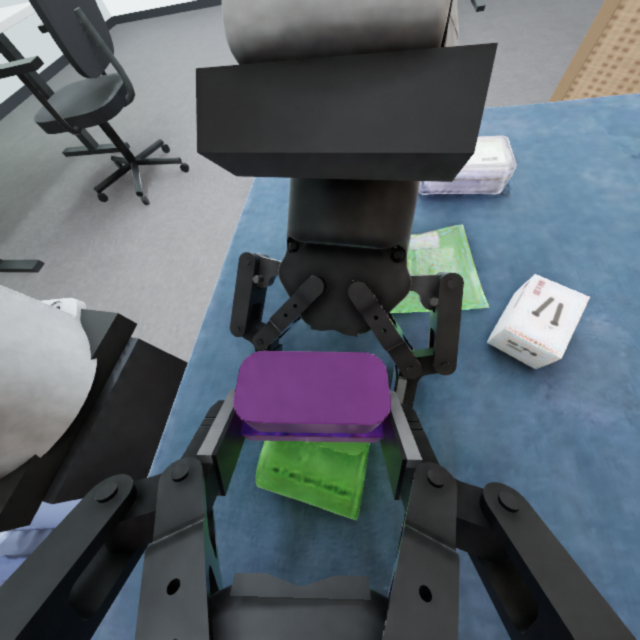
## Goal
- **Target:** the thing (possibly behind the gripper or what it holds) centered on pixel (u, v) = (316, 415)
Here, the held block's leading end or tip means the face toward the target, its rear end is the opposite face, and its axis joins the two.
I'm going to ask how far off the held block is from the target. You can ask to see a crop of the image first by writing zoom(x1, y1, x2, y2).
zoom(210, 300, 430, 520)
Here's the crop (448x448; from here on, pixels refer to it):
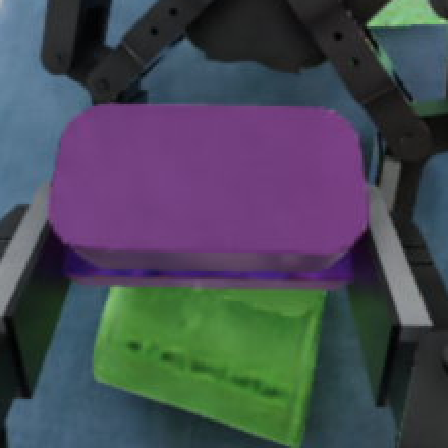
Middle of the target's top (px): (217, 235)
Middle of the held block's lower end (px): (211, 222)
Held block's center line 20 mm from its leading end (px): (210, 202)
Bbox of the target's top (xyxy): [109, 168, 332, 315]
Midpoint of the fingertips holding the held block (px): (210, 216)
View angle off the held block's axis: 12.6°
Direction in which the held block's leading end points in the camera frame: [0.00, 0.53, 0.85]
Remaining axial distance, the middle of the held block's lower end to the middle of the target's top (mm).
Unclear when looking along the axis: roughly 0 to 12 mm. A look from the side would help.
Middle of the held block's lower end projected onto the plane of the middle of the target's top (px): (215, 225)
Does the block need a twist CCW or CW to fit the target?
It needs a 13.5° twist CW.
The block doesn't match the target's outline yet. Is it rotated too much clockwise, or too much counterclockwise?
It's rotated too much counterclockwise.
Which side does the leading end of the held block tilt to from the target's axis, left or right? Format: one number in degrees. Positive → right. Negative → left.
-7.5
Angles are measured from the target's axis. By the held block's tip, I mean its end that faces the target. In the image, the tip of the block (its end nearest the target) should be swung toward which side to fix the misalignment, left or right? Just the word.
right
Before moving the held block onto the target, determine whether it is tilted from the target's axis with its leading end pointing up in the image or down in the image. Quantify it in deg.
5.3° down
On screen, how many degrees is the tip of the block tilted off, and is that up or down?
5.3°, down
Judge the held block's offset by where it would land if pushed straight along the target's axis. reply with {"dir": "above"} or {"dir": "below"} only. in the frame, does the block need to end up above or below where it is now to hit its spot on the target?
{"dir": "below"}
